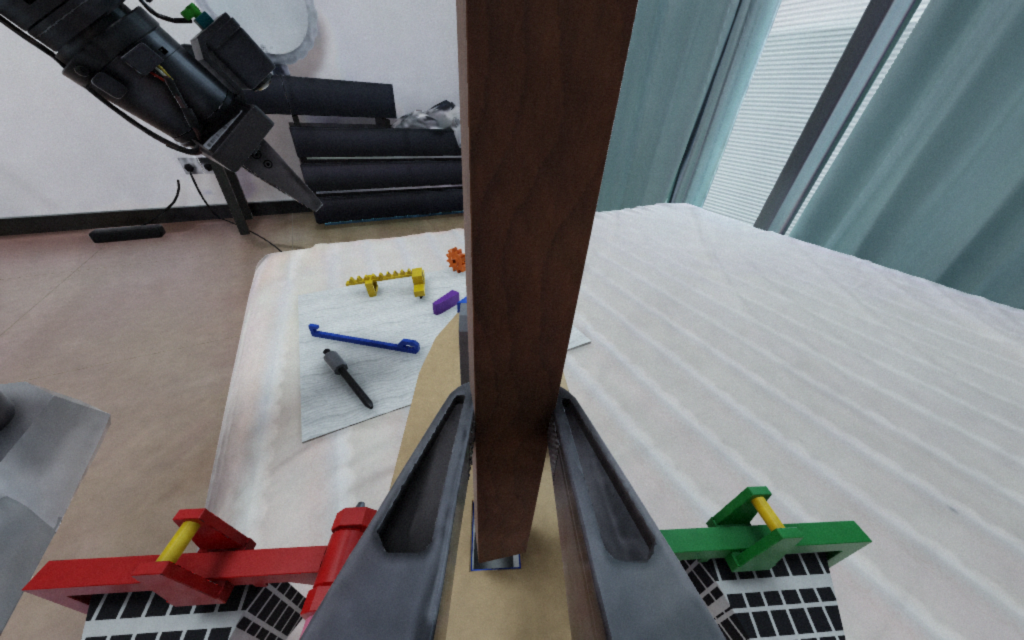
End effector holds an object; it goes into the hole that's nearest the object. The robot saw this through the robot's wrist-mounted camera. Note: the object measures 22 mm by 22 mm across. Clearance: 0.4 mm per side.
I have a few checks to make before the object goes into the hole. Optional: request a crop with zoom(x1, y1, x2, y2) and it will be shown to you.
zoom(380, 420, 590, 630)
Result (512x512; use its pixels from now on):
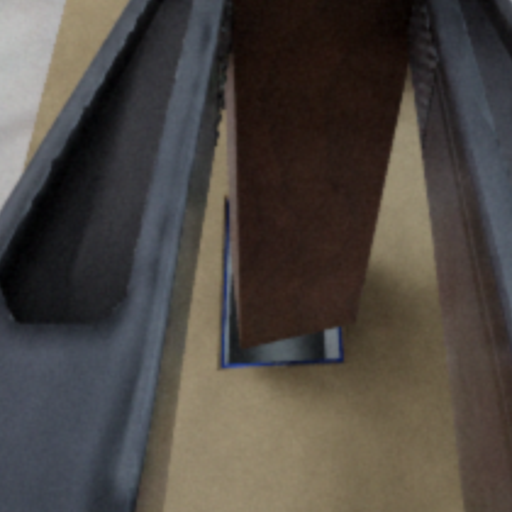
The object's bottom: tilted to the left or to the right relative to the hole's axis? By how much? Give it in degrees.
0 deg
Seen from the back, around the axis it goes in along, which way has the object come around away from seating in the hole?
Counterclockwise
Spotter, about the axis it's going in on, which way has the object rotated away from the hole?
Counterclockwise
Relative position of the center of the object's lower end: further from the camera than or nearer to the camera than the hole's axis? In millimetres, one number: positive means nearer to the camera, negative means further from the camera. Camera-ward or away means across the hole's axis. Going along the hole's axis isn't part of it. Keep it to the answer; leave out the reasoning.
3.4
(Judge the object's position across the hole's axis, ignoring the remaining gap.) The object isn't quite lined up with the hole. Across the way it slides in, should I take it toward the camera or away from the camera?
away
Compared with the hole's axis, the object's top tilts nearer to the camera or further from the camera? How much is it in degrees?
0 deg
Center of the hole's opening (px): (281, 272)
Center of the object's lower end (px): (289, 274)
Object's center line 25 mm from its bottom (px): (293, 214)
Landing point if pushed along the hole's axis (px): (287, 291)
